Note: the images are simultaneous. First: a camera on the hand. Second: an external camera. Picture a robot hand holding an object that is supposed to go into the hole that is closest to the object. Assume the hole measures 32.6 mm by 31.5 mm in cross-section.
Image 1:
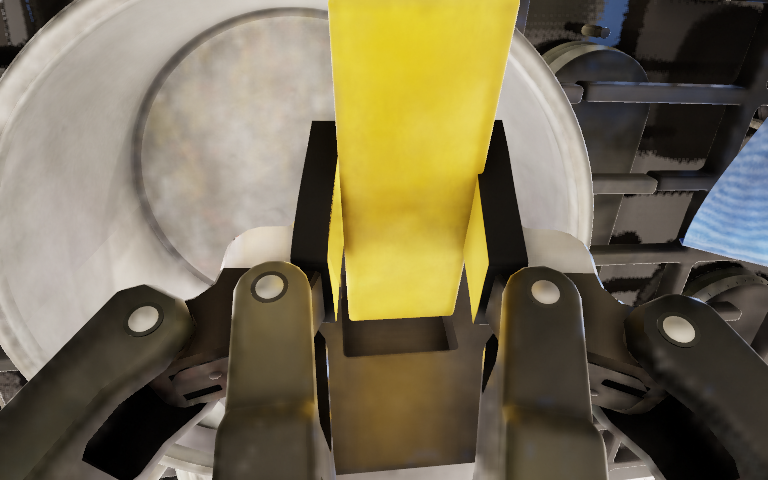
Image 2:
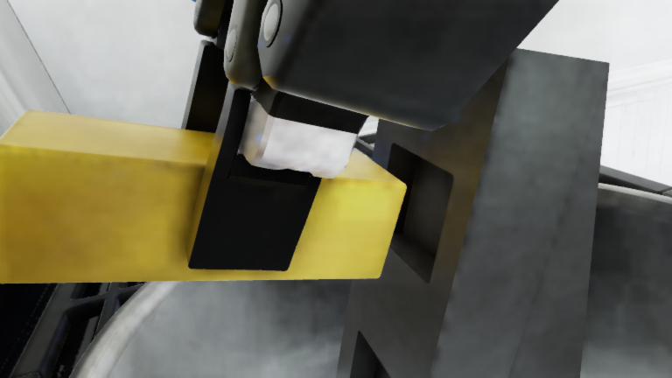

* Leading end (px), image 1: (397, 279)
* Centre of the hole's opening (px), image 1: (395, 309)
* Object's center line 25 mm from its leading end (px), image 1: (401, 218)
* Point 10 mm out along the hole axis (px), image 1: (397, 287)
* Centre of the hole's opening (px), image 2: (409, 208)
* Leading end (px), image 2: (370, 211)
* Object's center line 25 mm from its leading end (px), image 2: (285, 206)
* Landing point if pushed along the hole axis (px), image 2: (408, 210)
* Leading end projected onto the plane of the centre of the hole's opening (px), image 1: (395, 308)
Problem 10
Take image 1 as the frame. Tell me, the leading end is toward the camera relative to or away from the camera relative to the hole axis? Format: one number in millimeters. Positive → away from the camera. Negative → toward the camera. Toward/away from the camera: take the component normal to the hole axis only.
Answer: 0.5
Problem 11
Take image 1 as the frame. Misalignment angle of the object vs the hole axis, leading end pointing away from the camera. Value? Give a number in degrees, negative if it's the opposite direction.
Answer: 6
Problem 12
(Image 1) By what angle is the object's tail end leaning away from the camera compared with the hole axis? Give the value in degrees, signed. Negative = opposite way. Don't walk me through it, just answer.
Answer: -6
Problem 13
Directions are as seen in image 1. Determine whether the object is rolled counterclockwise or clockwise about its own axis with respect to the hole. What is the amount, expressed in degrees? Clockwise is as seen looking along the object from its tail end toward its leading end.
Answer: 2° clockwise
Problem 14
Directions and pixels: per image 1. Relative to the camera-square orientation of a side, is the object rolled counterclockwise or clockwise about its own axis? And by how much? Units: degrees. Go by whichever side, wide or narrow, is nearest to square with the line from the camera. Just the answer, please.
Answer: 8° counterclockwise
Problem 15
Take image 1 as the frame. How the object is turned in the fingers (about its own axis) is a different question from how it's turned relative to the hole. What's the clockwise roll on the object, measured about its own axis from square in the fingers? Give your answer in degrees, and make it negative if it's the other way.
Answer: -6
